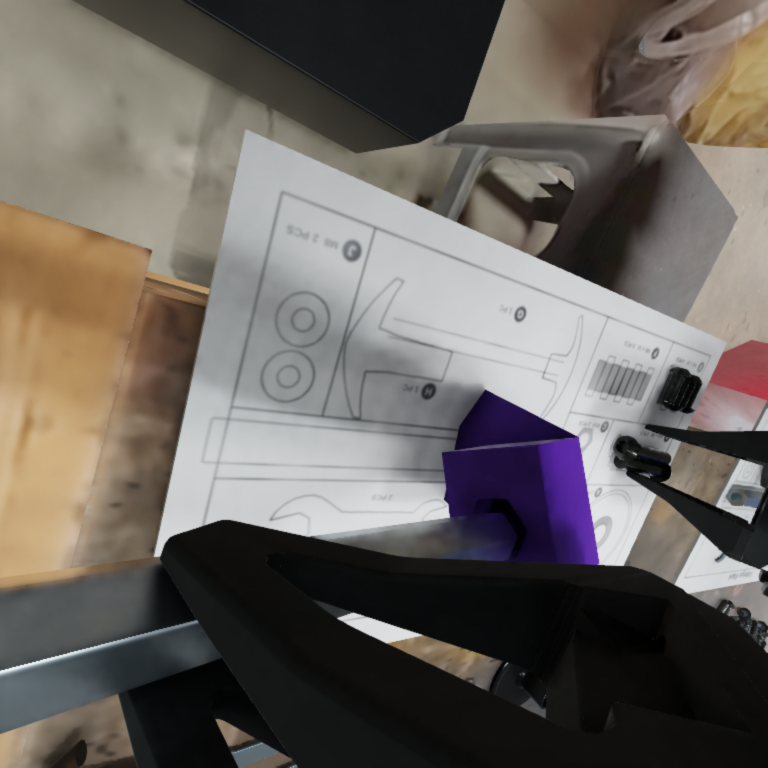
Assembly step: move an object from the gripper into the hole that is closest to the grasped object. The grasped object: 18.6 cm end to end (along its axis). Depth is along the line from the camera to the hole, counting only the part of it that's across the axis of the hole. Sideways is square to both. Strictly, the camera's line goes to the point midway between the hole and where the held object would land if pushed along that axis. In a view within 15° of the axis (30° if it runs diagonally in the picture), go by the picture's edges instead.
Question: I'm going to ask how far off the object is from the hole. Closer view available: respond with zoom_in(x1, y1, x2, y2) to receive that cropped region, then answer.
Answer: zoom_in(350, 440, 560, 650)
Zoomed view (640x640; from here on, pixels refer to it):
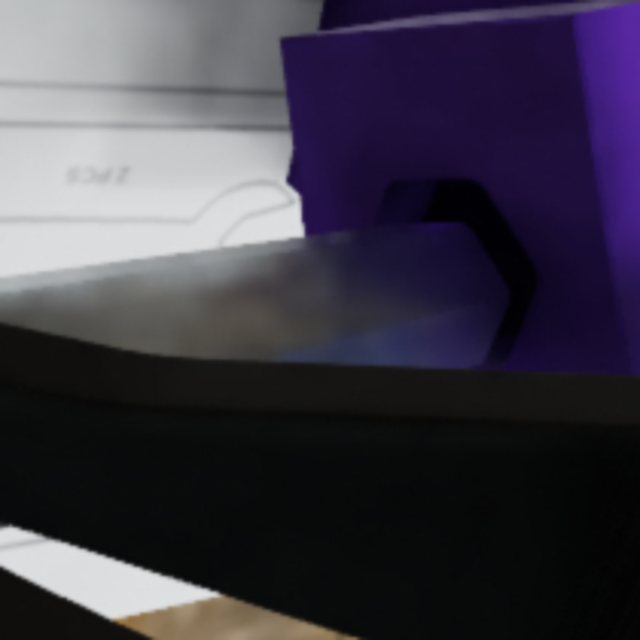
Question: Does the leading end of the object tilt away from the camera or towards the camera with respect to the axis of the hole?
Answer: Away
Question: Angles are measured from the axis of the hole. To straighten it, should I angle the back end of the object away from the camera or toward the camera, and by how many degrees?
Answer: Away from the camera, 8 degrees
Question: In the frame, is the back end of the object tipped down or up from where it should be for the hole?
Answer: up
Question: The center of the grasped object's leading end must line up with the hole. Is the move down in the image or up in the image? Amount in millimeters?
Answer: 2 mm up
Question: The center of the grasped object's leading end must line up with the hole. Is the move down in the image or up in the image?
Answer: Up
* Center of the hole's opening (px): x=445, y=270
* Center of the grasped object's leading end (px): x=439, y=292
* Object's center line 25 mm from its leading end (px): x=339, y=315
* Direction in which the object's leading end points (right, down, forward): [0.61, 0.16, 0.78]
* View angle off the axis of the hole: 33°
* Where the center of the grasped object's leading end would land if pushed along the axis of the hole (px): x=451, y=287
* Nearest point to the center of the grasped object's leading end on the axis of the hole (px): x=433, y=275
